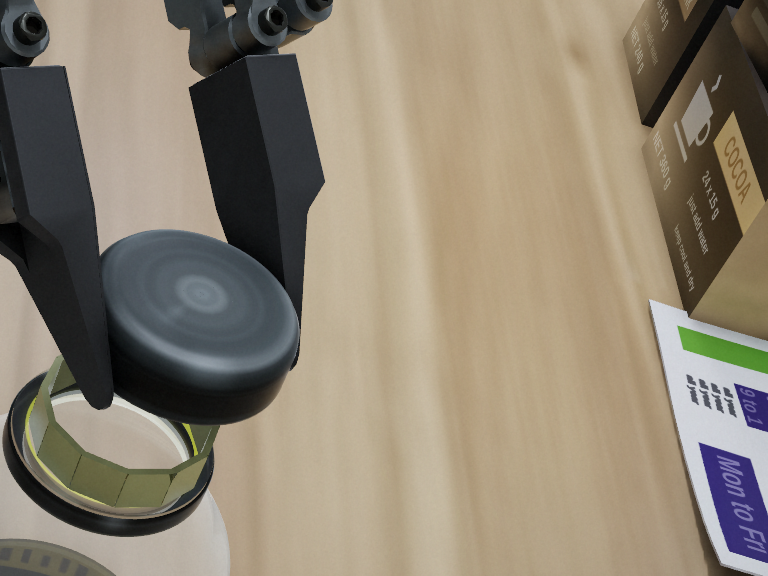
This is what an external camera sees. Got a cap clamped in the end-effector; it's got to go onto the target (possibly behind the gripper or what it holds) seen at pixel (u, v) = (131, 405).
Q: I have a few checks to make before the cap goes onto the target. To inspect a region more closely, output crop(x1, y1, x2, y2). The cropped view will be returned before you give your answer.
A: crop(0, 100, 460, 560)
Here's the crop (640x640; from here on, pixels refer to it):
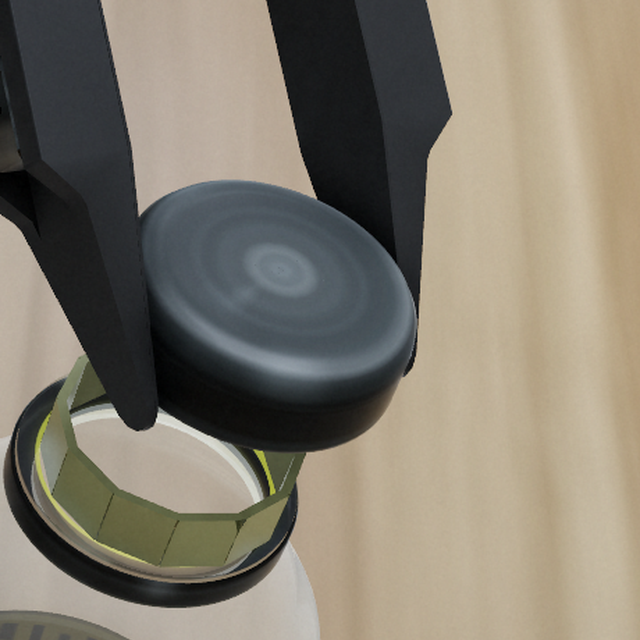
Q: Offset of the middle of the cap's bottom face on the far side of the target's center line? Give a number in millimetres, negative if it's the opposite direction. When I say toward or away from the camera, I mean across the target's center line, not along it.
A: +1
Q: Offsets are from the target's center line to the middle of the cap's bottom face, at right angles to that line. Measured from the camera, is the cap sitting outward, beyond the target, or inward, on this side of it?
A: Outward
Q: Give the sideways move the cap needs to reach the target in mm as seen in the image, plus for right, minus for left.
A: -4 mm
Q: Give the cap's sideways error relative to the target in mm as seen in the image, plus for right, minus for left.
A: +4 mm
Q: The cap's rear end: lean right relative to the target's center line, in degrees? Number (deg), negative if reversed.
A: +1
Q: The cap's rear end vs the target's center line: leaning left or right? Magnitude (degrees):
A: right, 1°
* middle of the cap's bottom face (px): x=250, y=341
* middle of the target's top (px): x=182, y=425
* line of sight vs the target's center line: 46°
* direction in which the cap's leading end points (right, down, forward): [-0.38, 0.72, 0.59]
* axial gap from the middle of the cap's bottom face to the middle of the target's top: 18 mm
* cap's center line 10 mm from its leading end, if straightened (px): x=272, y=288
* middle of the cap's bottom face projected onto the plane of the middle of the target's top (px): x=212, y=431
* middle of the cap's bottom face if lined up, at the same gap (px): x=219, y=335
